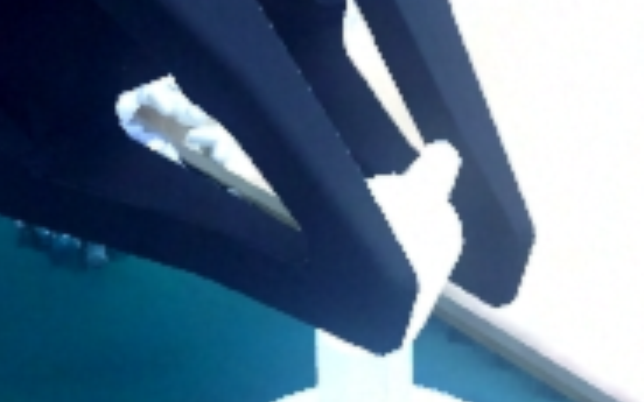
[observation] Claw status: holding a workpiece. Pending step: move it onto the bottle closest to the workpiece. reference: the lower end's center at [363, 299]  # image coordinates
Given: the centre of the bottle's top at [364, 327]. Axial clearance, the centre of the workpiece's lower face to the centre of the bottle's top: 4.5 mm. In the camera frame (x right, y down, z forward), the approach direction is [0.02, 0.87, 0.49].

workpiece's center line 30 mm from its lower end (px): [436, 180]
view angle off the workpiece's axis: 37°
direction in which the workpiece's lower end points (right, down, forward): [-0.31, 0.56, 0.76]
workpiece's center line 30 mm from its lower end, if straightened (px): [359, 105]
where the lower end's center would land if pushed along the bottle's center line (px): [364, 327]

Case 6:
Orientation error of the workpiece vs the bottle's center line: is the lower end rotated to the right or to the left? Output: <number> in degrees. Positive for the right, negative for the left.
-19

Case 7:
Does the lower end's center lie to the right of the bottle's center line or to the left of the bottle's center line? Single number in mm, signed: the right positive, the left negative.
0.0

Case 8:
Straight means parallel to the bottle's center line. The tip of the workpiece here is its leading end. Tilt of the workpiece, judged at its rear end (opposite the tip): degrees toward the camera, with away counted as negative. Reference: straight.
25°
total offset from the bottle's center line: 0.0 mm
